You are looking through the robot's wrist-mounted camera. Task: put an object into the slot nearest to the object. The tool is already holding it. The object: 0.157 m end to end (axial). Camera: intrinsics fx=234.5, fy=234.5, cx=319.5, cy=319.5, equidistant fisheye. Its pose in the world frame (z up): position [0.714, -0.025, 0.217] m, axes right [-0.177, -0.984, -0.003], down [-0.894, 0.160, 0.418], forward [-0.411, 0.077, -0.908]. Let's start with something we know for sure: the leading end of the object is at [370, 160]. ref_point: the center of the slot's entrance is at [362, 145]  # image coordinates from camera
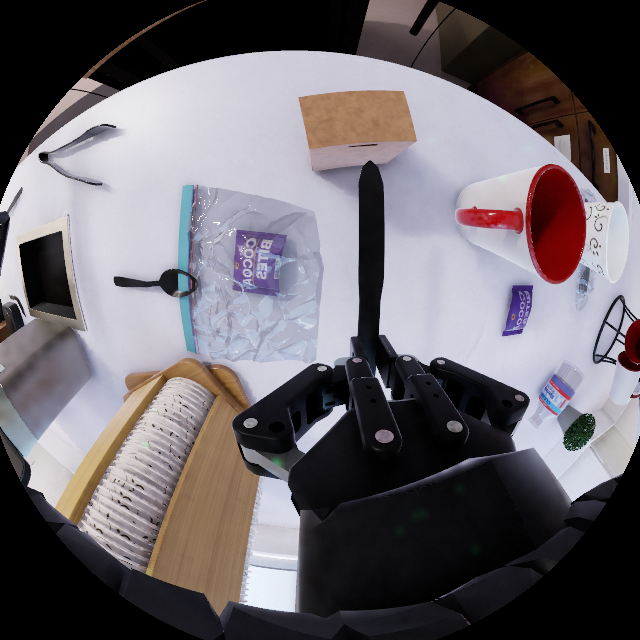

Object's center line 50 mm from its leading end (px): [371, 236]
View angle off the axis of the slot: 74 degrees
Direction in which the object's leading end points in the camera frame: [-0.02, -0.93, -0.36]
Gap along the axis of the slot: 11.2 mm
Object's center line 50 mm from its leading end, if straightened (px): [382, 235]
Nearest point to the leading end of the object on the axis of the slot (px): [365, 161]
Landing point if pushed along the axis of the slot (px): [366, 144]

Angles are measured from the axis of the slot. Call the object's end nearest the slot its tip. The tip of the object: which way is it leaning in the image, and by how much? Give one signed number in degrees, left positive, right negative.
-8°

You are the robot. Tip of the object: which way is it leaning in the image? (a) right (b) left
a

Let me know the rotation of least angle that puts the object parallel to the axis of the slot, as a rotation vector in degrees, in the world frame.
[0, -4, 9]

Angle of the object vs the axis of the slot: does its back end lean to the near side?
Yes

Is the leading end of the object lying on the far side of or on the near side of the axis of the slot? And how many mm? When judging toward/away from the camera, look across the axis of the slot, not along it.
Unclear from this view: somewhere between 8.0 mm to the near side and 3.0 mm to the far side. A closer look or another angle would help.

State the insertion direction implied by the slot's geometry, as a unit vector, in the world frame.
[1.00, 0.00, 0.00]
